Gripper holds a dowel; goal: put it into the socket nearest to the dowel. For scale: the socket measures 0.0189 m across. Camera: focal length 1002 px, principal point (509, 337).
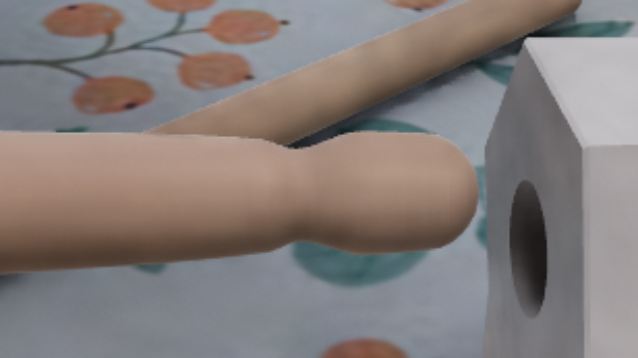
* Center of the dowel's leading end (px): (478, 190)
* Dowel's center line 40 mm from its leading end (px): (148, 199)
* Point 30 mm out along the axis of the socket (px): (303, 261)
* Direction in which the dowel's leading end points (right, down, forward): [0.96, -0.06, 0.27]
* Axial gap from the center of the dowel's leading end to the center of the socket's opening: 8 mm
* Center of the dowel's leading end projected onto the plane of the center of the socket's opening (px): (536, 188)
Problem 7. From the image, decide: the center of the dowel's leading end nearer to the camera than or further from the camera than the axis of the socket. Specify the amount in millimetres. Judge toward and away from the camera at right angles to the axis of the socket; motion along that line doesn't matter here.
Nearer, 6 mm
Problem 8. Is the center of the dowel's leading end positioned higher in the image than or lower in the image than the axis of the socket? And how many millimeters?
Higher, 8 mm
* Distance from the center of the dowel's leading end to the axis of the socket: 10 mm
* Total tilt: 2°
